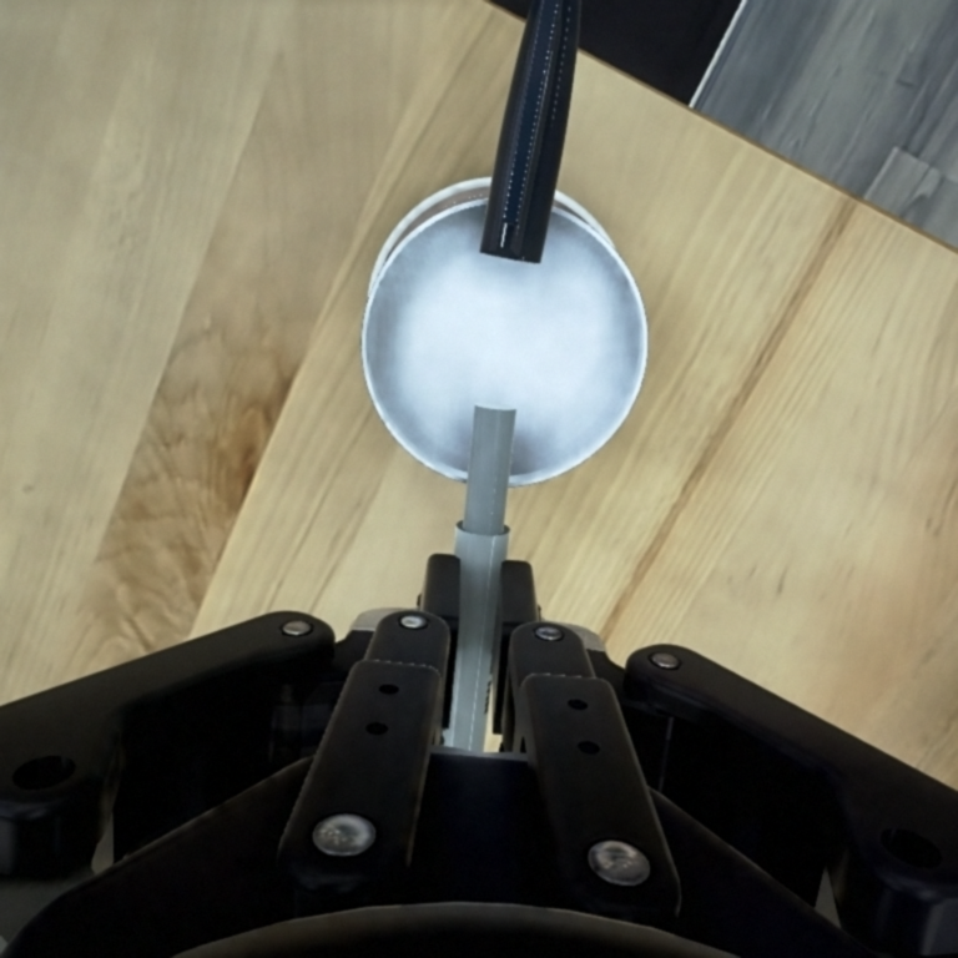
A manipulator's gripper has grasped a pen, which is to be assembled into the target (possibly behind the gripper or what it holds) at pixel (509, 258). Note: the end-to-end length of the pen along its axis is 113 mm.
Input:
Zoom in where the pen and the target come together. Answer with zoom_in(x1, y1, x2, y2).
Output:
zoom_in(340, 220, 710, 590)
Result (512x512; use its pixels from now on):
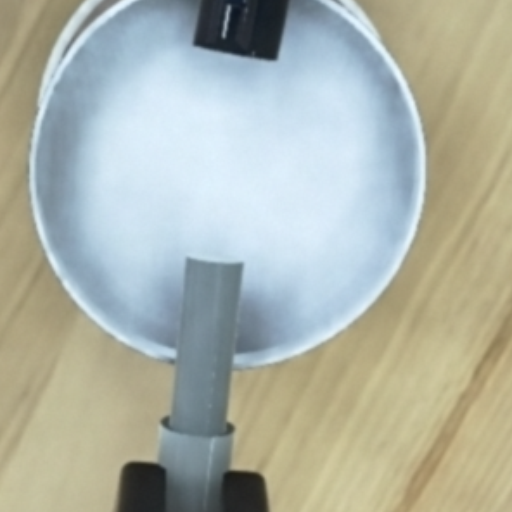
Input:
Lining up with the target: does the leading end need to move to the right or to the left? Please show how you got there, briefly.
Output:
Leading end at (214, 257), target at (234, 54)
Gap along the axis ≈ 29.7 mm
Pushed straight in, it lands at (252, 58)
Its miss has a component of 18.8 px to the right
Scale that way ≈ 6.98 px/mm
Offset = 18.8 / 6.98 = 2.7 mm
Final answer: left
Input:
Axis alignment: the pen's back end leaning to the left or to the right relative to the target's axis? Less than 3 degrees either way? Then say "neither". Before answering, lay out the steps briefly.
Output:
Leading end at (214, 257)
30 mm back along its center line: (195, 445)
If it were straight, that would be at (180, 441)
The difference has a component of 16.0 px to the right
At about 6.32 px/mm, that's 16.0 / 6.32 = 2.5 mm
Its back end leans asin(2.5 / 30) = 5° that way, so its leading end points to the left
Final answer: right
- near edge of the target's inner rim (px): (234, 54)
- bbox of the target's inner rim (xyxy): [199, 47, 270, 61]
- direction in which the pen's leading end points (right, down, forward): [0.10, -0.97, -0.24]
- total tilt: 5 degrees
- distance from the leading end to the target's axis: 3.4 mm
